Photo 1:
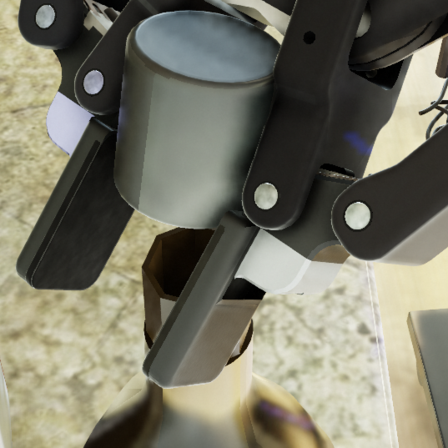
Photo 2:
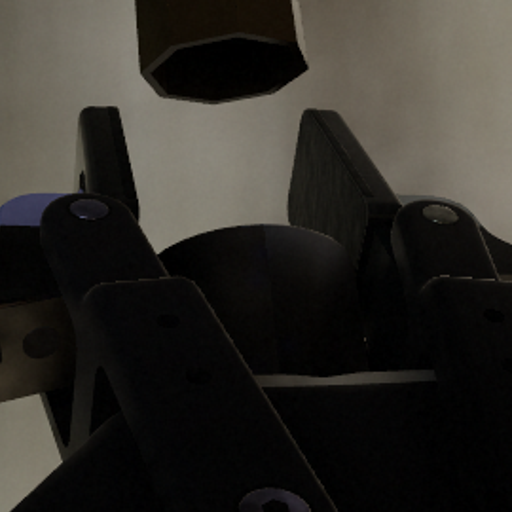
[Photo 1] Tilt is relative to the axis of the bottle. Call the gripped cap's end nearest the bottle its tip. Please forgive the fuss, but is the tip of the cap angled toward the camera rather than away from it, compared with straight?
Yes
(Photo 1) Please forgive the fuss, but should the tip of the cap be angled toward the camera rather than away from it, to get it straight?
No
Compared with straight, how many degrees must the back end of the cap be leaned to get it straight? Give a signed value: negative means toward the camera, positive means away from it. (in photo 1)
-12°
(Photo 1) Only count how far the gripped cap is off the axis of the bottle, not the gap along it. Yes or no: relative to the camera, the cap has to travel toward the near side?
No
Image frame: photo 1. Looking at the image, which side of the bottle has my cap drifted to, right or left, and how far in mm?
Left, 2 mm
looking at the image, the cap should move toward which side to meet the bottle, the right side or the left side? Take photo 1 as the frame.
the right side
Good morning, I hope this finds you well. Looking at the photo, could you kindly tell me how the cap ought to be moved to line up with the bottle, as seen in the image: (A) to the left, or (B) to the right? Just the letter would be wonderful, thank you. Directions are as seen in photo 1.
B
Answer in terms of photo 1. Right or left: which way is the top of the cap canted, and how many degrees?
Right, 8 degrees
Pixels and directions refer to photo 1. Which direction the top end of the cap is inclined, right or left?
It is inclined to the right.
